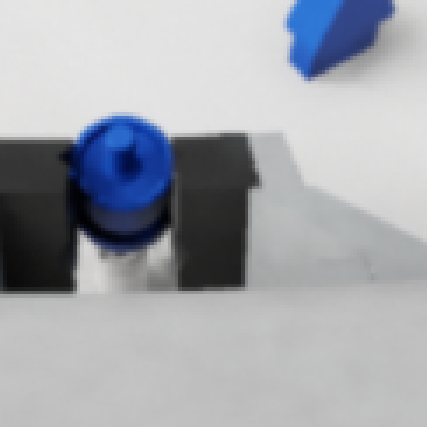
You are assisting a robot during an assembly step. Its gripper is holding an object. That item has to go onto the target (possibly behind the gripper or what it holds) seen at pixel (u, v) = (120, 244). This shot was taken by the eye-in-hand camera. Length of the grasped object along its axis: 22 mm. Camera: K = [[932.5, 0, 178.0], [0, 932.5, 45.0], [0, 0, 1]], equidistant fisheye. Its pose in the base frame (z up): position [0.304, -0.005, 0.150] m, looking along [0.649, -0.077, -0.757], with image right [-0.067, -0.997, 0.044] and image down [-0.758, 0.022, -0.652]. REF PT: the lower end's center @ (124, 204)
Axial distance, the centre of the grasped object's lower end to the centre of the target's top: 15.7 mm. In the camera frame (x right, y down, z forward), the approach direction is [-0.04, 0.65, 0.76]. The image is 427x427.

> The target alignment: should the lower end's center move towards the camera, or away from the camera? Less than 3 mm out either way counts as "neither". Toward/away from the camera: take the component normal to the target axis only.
neither
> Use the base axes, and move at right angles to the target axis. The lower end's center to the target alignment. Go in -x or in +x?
+x
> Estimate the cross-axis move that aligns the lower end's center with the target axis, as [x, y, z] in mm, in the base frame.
[2.2, 0.6, 0.0]
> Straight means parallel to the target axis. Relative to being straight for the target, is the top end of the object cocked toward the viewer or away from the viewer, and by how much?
Toward the viewer, 9°
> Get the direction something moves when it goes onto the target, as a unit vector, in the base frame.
[0.00, 0.00, -1.00]
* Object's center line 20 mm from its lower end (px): (121, 141)
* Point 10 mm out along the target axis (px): (120, 211)
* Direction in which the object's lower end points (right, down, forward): [-0.03, 0.53, 0.85]
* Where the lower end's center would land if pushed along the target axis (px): (125, 257)
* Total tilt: 9°
